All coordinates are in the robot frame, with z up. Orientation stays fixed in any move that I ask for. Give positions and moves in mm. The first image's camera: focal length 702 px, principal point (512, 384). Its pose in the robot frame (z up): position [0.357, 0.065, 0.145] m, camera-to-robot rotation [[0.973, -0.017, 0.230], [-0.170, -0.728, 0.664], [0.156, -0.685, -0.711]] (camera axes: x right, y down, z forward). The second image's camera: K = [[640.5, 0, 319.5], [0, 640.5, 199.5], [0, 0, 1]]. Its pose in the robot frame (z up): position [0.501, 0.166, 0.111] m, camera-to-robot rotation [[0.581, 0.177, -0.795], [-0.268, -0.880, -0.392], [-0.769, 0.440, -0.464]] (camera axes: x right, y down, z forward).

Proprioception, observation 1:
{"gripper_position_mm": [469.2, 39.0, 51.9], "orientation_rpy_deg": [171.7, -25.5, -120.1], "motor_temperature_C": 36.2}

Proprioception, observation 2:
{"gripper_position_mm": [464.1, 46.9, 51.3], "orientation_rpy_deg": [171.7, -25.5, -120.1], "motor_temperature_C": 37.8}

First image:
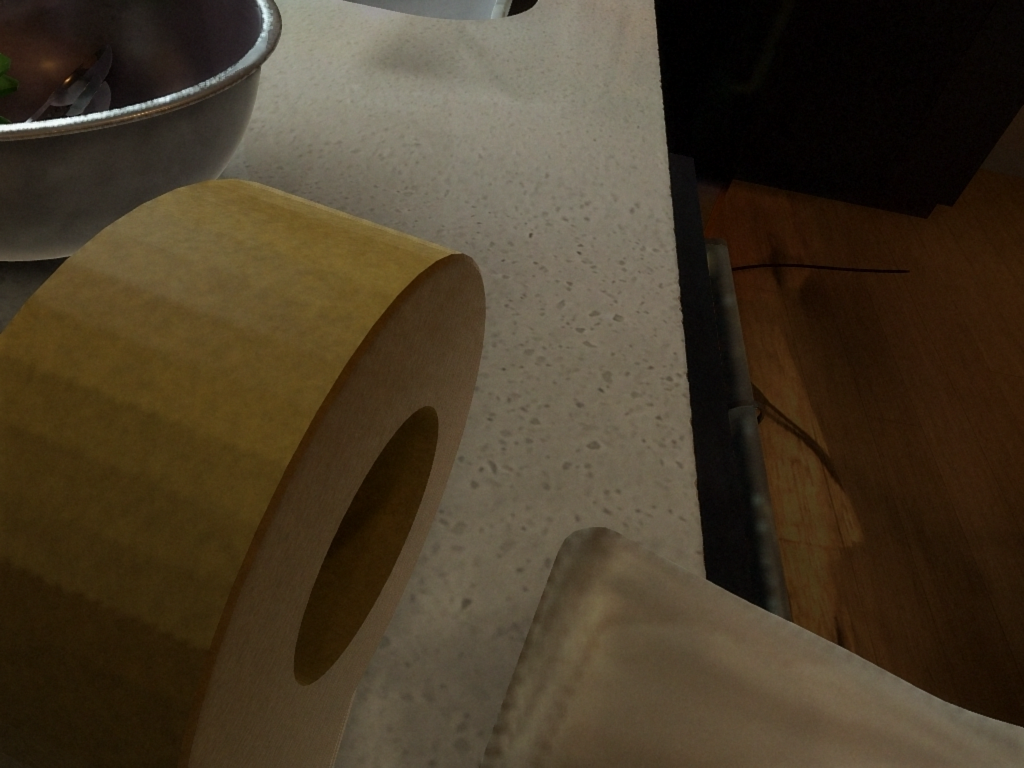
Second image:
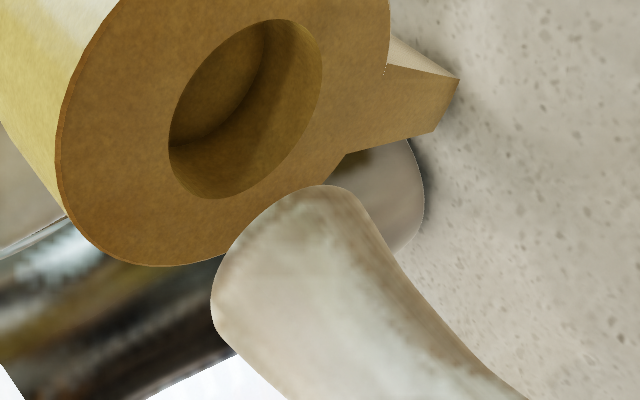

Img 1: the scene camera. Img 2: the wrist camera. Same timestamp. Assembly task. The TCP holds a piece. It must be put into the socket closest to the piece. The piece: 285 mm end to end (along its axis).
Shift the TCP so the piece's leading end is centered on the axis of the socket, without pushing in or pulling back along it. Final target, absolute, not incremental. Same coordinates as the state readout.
[472.7, 62.3, 38.6]
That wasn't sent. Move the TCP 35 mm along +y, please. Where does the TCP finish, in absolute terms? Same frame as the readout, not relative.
[464.1, 81.9, 51.3]
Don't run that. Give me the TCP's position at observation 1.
[469.2, 39.0, 51.9]
